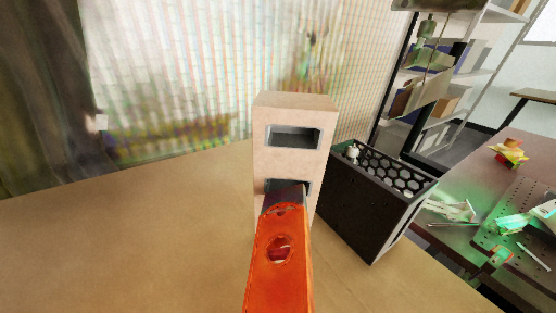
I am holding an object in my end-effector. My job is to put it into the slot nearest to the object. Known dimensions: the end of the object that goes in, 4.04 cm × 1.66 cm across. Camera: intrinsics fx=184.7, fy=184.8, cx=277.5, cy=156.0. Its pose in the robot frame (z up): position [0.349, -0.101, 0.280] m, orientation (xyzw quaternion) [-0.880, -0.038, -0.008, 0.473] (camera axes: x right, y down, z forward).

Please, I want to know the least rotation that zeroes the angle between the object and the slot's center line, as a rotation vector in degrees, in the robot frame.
[-5, 0, 0]

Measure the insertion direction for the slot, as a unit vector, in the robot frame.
[0.00, 1.00, 0.00]

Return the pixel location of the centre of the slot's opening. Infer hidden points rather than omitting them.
(287, 187)

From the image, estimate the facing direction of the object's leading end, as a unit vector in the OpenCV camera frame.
[0.07, -0.62, 0.78]

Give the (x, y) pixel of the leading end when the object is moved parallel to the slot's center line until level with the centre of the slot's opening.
(285, 185)

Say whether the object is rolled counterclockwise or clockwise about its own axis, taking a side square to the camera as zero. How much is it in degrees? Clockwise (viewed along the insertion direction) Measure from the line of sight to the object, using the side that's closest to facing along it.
23° counterclockwise

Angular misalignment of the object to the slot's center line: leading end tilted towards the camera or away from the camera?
Towards

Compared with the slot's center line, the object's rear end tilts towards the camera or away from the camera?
Away

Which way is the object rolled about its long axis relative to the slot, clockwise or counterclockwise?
Counterclockwise

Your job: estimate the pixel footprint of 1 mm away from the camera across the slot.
0.7

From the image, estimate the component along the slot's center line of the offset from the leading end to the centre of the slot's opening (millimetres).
6

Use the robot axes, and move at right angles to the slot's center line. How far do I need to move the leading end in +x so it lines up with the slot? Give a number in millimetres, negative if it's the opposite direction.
2

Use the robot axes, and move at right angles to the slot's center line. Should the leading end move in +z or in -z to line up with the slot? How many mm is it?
2 mm -z

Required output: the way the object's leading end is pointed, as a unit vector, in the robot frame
[0.00, 1.00, 0.08]

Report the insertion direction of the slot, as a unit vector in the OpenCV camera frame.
[0.06, -0.55, 0.83]

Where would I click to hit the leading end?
(285, 189)
